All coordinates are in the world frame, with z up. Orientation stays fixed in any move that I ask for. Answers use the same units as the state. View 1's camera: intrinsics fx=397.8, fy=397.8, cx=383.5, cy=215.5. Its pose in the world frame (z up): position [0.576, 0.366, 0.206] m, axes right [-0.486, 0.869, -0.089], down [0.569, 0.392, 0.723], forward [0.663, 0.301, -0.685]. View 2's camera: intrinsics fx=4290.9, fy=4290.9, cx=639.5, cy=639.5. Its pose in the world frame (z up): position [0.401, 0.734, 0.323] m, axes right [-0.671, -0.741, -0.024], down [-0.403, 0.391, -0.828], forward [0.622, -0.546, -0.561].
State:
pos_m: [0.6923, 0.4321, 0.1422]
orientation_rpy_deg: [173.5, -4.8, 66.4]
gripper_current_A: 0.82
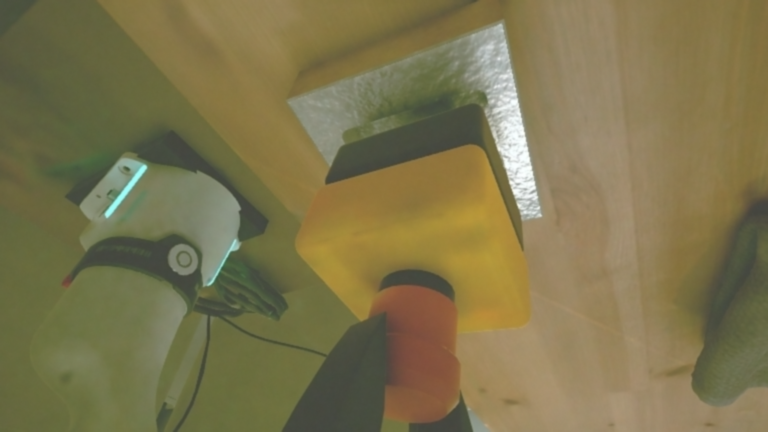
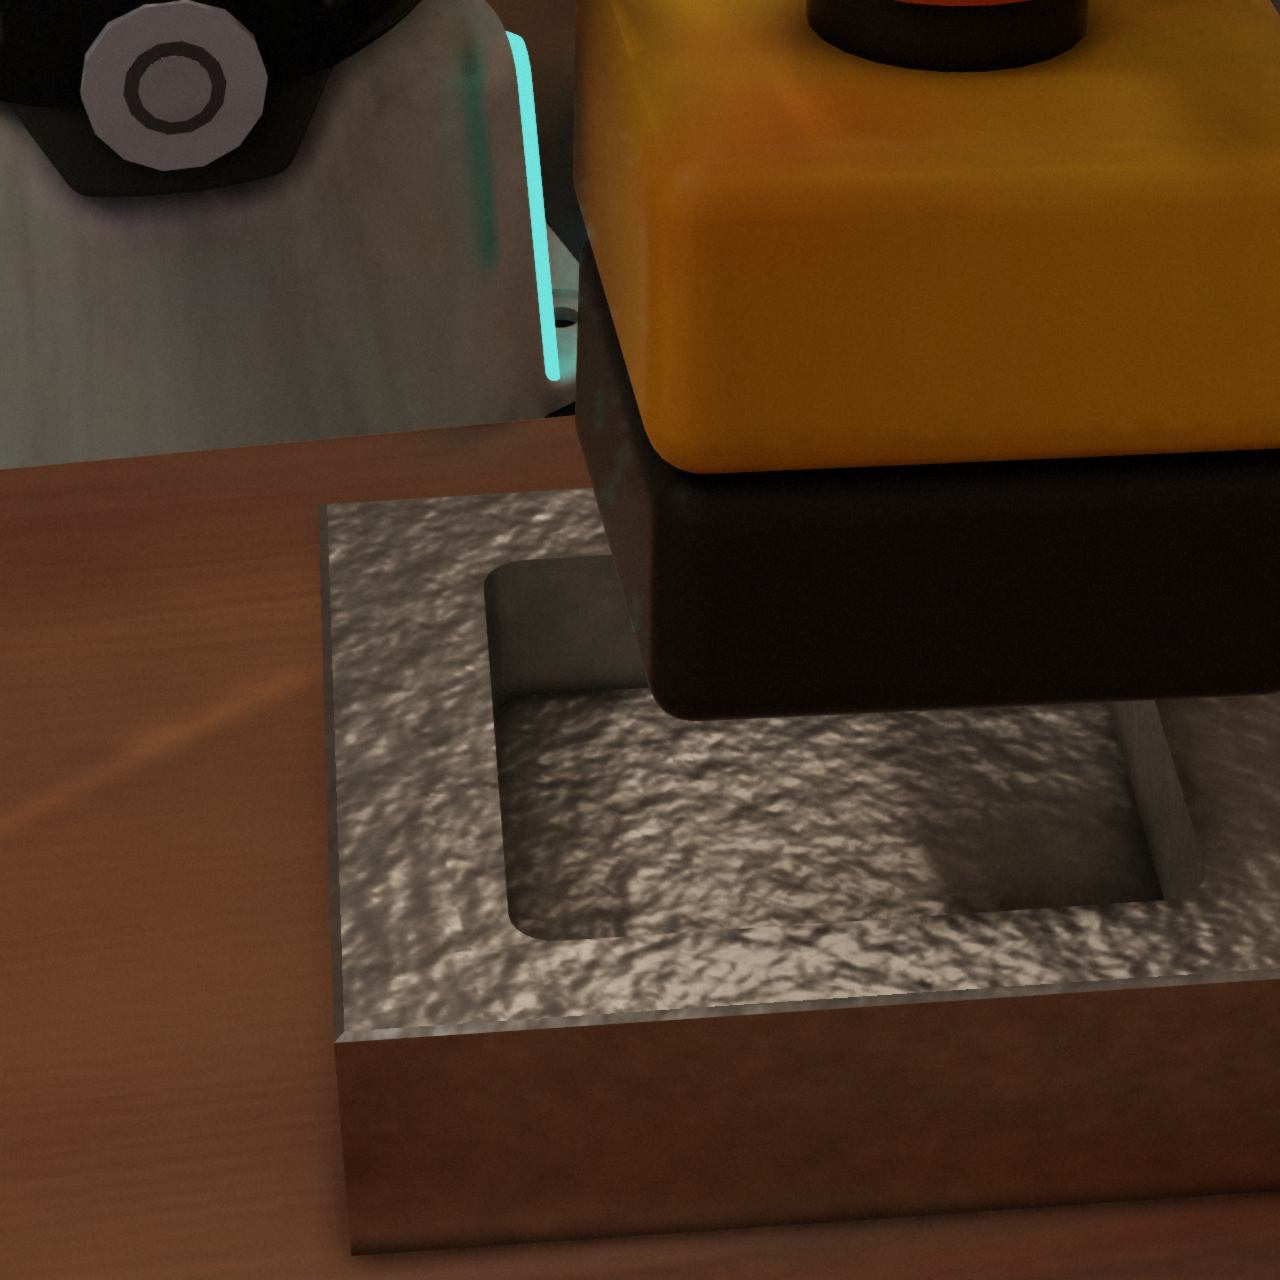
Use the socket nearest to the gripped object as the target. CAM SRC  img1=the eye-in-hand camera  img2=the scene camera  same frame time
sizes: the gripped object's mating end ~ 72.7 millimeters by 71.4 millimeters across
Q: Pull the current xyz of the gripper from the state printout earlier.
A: [0.6923, 0.4321, 0.1422]
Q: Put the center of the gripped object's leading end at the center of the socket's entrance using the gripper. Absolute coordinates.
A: [0.7021, 0.4377, 0.1180]
